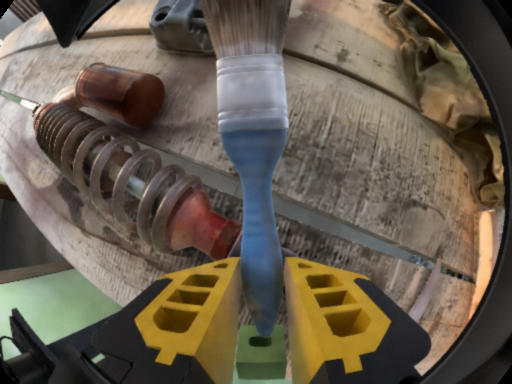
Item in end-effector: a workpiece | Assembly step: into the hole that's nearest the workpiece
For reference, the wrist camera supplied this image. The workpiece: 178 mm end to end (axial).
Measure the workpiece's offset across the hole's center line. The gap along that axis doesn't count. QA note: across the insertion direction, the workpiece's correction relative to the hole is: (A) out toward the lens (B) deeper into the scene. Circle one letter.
B
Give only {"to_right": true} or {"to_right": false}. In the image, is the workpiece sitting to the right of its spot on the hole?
{"to_right": true}
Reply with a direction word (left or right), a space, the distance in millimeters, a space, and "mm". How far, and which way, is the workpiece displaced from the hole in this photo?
right 2.9 mm
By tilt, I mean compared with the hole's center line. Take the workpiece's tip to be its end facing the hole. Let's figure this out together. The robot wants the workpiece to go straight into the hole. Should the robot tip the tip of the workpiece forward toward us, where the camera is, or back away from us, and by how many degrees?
Back away from us, 4 degrees.
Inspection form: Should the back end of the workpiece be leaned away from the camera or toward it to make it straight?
The back end should be leaned 4° toward the camera.
